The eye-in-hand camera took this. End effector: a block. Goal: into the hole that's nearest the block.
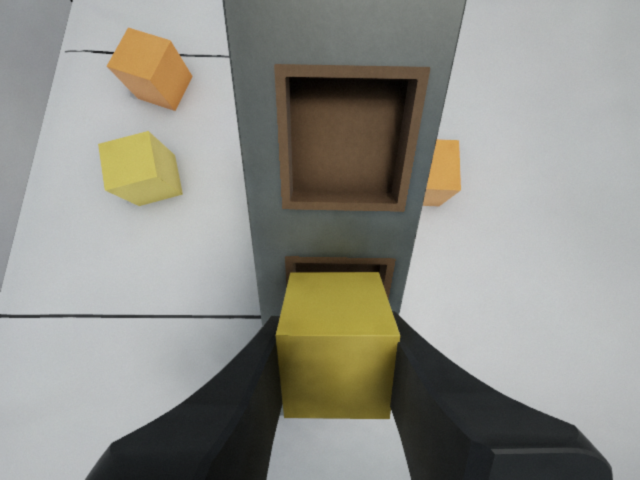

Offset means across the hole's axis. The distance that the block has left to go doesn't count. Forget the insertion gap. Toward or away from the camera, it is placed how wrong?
Too much toward the camera
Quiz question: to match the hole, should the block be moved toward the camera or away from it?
Away from it
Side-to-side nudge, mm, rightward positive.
1.9 mm
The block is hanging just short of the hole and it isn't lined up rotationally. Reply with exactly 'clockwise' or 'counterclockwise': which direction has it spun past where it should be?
counterclockwise
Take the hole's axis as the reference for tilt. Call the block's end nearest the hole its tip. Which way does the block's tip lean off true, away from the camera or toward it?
Away
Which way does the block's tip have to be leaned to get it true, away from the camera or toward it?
Toward
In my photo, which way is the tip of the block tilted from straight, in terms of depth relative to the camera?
Away from the camera
